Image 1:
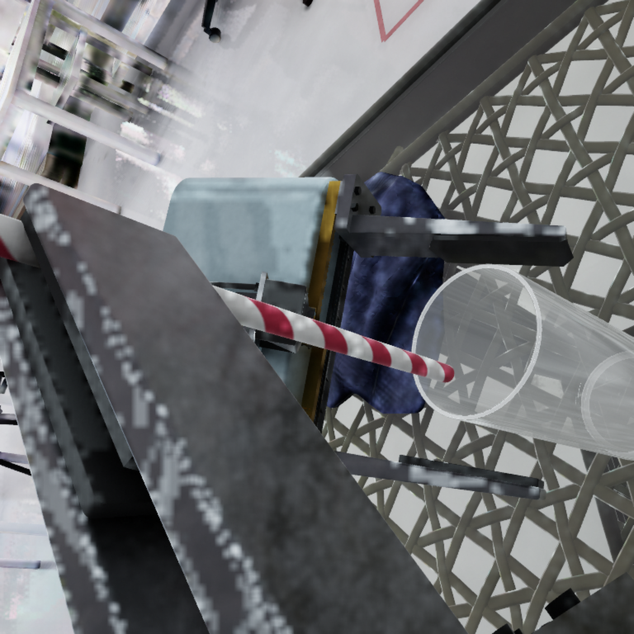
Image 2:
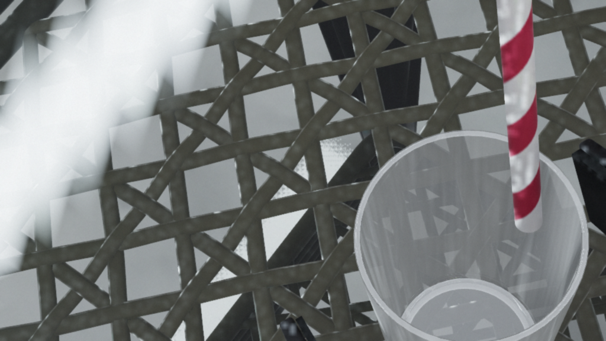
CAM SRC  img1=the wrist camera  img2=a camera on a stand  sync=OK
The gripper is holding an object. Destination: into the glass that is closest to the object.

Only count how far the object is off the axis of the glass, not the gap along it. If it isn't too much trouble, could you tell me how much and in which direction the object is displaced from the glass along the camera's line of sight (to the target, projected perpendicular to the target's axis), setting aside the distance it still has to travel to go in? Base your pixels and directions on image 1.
2.3 mm away from the camera
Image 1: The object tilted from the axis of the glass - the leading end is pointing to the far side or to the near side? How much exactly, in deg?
17 degrees to the far side
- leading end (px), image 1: [445, 373]
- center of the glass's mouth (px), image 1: [469, 339]
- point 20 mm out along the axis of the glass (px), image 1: [431, 325]
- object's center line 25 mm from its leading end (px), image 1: [412, 363]
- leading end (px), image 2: [528, 221]
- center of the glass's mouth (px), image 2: [469, 233]
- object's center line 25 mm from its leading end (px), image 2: [524, 155]
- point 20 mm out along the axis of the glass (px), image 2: [469, 203]
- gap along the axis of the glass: 3.0 mm
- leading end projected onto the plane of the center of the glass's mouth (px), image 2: [527, 226]
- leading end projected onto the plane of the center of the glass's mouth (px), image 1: [451, 375]
